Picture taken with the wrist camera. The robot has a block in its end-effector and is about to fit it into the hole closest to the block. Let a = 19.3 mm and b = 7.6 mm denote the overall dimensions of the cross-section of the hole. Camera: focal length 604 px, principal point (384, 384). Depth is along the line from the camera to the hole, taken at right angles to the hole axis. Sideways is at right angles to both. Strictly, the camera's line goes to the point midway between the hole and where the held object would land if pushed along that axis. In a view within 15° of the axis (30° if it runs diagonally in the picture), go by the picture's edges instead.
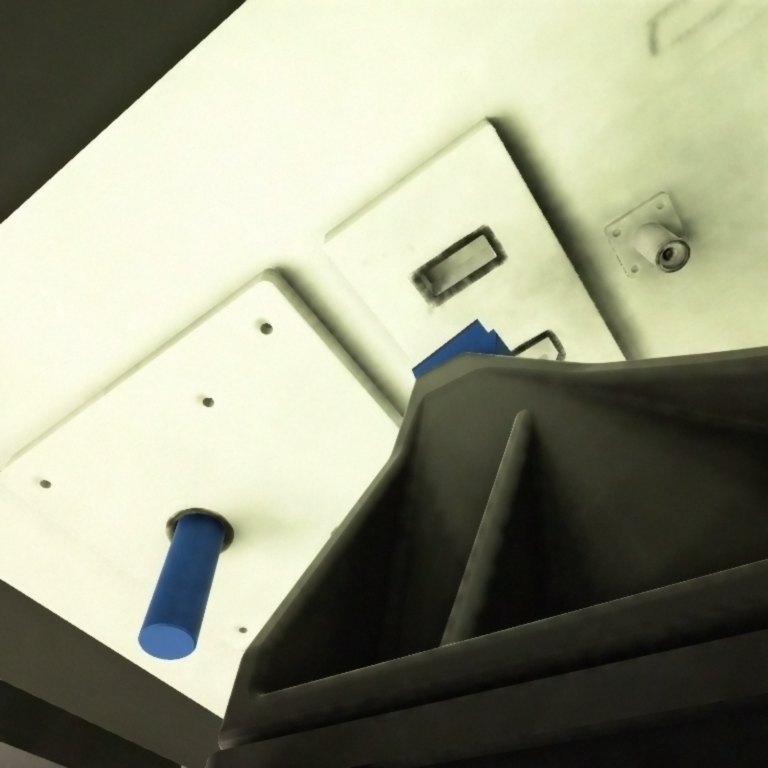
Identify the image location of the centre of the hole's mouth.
(458, 267)
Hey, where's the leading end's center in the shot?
(452, 354)
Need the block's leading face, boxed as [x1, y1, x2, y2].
[411, 318, 492, 388]
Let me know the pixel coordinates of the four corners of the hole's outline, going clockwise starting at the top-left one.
(418, 276), (483, 233), (498, 257), (434, 298)
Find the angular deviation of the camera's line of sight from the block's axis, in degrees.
28.3
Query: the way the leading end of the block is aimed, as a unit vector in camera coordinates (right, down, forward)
[-0.14, -0.46, 0.88]
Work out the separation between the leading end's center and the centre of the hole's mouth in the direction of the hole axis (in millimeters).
29.7
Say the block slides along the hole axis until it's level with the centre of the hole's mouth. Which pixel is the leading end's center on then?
(437, 300)
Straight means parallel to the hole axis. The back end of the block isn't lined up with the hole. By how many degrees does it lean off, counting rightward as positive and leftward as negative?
+6.7°
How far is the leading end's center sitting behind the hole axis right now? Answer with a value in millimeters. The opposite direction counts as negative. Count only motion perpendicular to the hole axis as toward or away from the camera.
6.8
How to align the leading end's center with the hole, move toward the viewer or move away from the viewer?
toward
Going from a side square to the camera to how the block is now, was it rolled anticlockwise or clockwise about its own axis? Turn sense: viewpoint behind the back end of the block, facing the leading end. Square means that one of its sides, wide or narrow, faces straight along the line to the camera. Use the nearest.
anticlockwise
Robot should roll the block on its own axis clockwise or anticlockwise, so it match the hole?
clockwise
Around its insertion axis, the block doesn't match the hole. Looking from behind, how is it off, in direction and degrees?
Counter-clockwise by 2.7°
